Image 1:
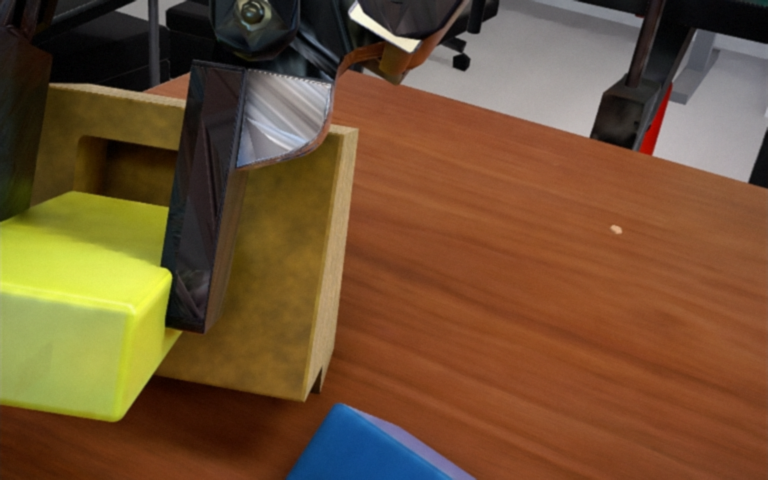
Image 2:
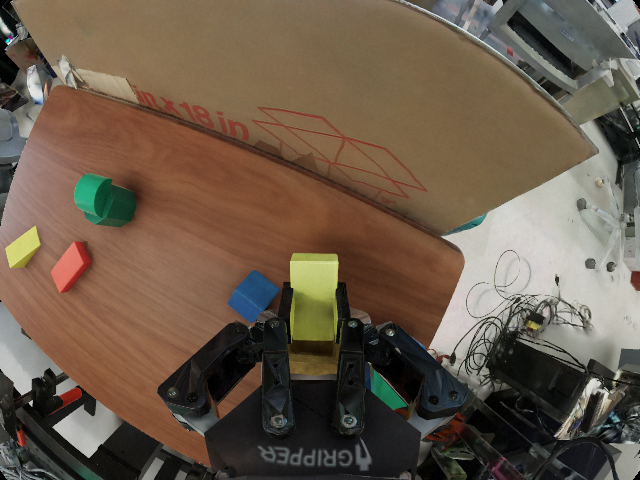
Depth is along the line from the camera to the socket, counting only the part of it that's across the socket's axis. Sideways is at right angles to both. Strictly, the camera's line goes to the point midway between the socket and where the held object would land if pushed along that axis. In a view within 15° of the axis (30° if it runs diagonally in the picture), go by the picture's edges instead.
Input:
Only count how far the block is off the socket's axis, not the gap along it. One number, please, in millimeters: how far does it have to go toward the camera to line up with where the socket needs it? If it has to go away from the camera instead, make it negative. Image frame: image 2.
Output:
+8.0 mm

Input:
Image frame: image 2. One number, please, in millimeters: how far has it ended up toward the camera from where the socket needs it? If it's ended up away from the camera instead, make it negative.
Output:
-8.0 mm

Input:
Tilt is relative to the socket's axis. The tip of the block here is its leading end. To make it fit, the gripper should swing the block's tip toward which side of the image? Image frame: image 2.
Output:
Left
